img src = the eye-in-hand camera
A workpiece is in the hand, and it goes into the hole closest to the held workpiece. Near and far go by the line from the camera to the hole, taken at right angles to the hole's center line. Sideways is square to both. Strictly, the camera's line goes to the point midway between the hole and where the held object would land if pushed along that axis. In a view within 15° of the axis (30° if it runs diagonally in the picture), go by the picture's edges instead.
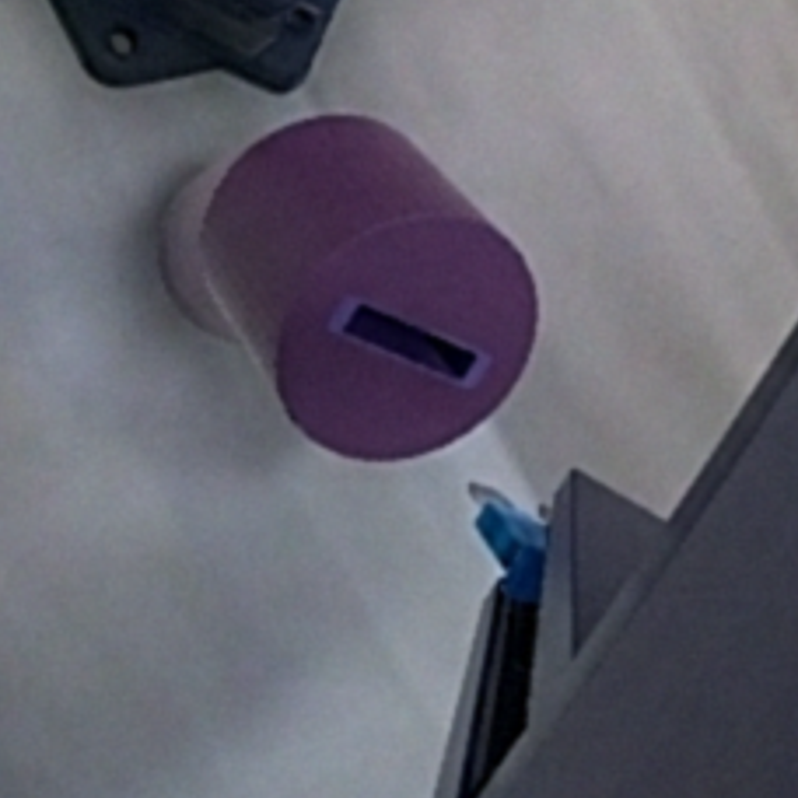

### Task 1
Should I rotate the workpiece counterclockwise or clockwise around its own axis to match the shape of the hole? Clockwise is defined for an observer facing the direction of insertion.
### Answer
clockwise
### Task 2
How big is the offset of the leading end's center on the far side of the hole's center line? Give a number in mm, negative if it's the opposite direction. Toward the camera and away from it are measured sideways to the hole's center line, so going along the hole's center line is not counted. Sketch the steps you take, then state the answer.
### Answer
Leading end at (517, 499), hole at (411, 343)
Gap along the axis ≈ 30.0 mm
Pushed straight in, it lands at (406, 361)
Its miss has a component of 11.2 px farther from the camera
Scale that way ≈ 6.71 px/mm
Offset = 11.2 / 6.71 = 1.7 mm
So: 1.7
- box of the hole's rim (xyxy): [341, 303, 479, 381]
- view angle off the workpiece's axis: 41 degrees
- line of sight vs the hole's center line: 38 degrees
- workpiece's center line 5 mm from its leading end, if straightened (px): (538, 524)
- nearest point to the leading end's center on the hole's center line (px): (523, 479)
